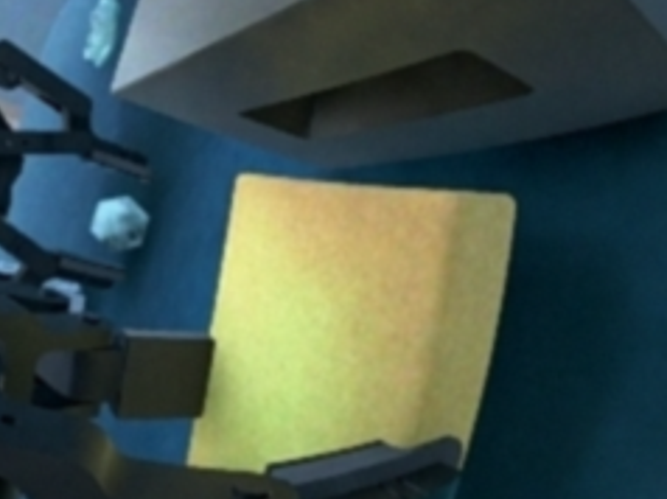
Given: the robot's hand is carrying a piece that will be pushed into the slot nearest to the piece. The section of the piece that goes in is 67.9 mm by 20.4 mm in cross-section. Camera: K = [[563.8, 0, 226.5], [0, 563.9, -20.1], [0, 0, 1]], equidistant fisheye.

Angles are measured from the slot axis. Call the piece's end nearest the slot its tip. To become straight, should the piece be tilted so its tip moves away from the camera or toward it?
It should be tilted so its tip moves away from the camera.
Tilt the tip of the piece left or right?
Right
